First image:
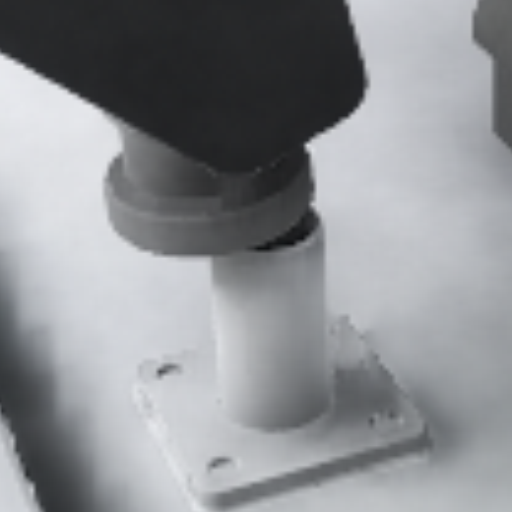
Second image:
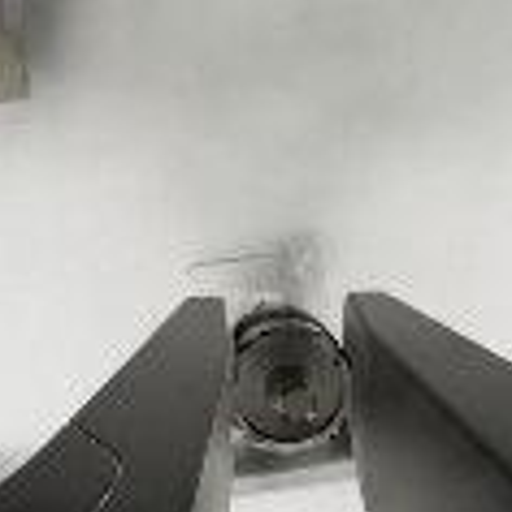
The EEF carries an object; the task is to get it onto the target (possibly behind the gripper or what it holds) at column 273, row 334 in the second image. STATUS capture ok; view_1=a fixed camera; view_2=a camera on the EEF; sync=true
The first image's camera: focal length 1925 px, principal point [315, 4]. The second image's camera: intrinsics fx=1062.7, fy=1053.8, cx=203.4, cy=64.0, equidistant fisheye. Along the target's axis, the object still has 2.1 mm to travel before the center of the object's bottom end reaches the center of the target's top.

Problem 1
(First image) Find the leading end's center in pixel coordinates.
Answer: [212, 205]
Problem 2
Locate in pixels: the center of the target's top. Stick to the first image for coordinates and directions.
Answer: [264, 222]
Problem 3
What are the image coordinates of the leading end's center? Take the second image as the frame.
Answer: [277, 366]
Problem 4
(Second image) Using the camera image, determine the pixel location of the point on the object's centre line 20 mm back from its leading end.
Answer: [295, 400]
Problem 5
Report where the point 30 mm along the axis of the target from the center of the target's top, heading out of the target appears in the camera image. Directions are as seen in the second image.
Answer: [305, 362]
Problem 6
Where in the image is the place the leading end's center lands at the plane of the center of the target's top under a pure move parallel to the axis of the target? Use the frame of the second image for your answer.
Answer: [275, 364]
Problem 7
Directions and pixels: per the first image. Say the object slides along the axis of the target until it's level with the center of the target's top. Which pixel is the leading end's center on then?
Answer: [214, 231]
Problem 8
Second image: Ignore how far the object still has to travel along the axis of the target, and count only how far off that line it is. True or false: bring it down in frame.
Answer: False
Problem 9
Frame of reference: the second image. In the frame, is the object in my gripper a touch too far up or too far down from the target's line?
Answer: down
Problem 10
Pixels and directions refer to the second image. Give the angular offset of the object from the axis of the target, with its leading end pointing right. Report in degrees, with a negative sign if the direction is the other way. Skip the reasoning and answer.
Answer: 0
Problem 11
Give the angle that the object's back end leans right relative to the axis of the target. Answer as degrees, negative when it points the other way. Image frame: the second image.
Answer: 0
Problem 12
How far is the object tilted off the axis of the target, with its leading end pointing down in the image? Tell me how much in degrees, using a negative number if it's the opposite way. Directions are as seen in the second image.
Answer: -3
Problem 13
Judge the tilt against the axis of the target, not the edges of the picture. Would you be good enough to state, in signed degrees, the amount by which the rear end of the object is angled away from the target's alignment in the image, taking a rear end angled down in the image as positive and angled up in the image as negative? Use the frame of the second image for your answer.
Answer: +3°
